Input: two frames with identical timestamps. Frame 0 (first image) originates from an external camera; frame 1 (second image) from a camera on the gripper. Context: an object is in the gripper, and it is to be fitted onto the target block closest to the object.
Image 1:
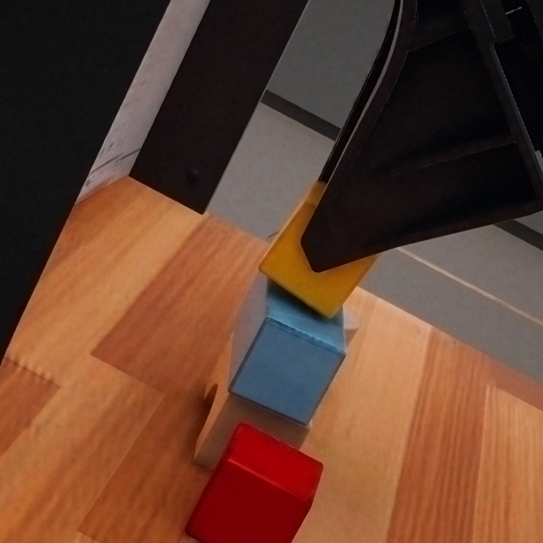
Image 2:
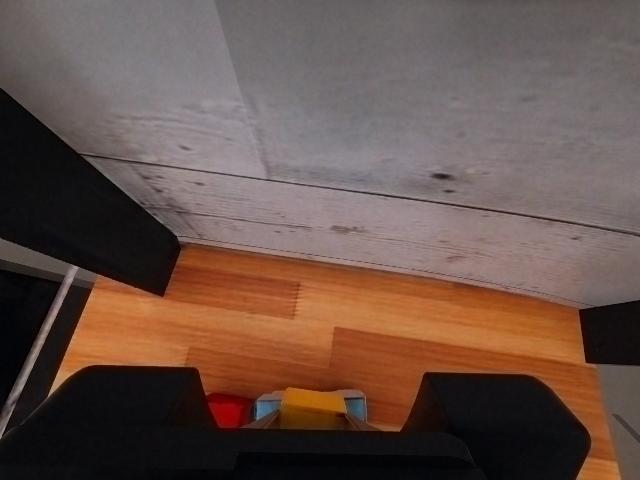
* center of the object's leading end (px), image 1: [299, 282]
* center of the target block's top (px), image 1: [306, 299]
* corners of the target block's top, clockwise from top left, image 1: [268, 249], [342, 283], [348, 354], [265, 317]
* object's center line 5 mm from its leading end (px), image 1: [307, 270]
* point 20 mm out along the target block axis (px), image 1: [333, 248]
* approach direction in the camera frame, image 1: [-0.43, 0.84, 0.34]
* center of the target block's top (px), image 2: [310, 429]
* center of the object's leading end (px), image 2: [311, 420]
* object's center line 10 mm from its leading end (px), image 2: [310, 428]
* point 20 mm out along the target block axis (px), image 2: [309, 439]
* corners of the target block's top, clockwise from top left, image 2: [254, 400], [365, 396], [369, 459], [251, 464]
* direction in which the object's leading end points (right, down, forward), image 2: [0.00, 0.20, 0.98]
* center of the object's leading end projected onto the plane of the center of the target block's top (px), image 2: [311, 418]
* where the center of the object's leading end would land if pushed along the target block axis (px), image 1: [293, 293]
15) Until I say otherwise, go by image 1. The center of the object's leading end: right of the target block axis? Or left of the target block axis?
left
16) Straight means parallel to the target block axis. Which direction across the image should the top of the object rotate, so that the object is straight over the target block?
Left
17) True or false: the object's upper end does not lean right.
false
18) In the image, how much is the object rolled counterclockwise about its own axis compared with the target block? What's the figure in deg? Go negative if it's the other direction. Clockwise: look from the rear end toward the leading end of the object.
-9
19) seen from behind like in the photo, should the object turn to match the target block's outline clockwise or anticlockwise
anticlockwise
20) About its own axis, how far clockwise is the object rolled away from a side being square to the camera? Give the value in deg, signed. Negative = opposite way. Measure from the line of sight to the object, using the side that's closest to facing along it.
-4
